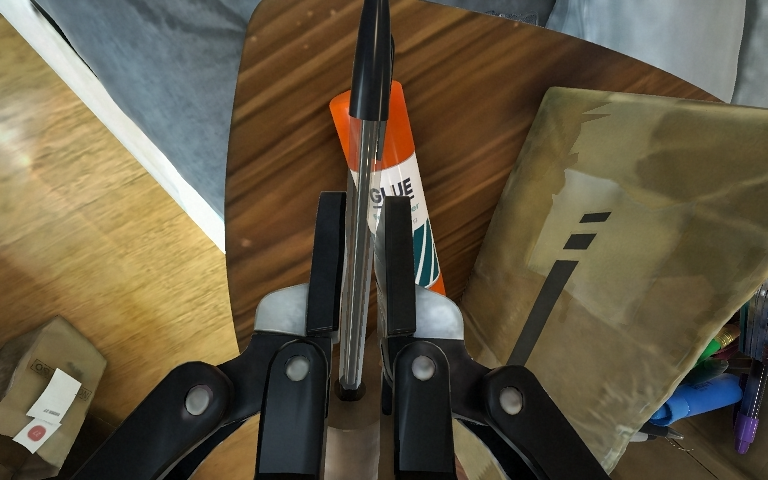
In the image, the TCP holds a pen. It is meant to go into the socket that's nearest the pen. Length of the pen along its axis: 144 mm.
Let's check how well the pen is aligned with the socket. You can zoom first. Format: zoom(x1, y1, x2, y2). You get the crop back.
zoom(290, 330, 420, 460)
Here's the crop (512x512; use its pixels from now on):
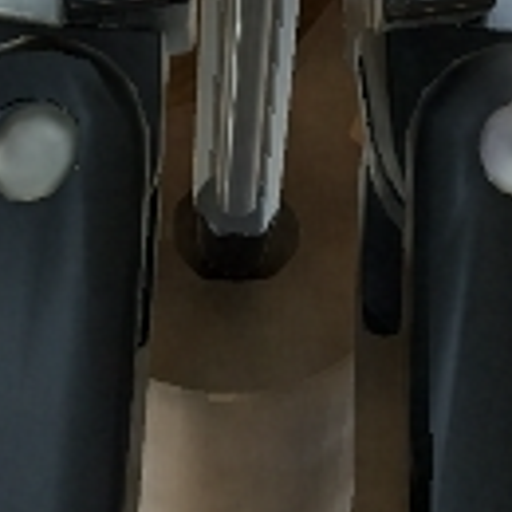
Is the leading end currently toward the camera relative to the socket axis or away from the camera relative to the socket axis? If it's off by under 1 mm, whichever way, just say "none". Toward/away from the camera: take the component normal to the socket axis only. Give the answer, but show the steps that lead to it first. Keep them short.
Leading end at [232, 252], socket at [233, 229]
Gap along the axis ≈ 1.1 mm
Pushed straight in, it lands at [231, 260]
Its miss has a component of 30.4 px toward the camera
Scale that way ≈ 7.59 px/mm
Offset = 30.4 / 7.59 = 4.0 mm
Answer: Toward
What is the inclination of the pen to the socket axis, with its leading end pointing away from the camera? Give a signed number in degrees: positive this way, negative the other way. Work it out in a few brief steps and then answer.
If it were straight, the pen would be seen about 40° from end-on
It's seen about 33° from end-on
Its tail end leans 40 - 33 = 7° toward the camera, so its leading end points away from the camera
Answer: 7
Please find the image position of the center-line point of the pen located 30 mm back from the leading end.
[246, 69]
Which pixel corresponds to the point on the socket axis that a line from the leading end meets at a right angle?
[233, 222]
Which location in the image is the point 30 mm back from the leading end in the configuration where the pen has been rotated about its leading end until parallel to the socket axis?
[246, 41]
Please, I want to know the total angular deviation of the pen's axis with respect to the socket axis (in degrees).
7°
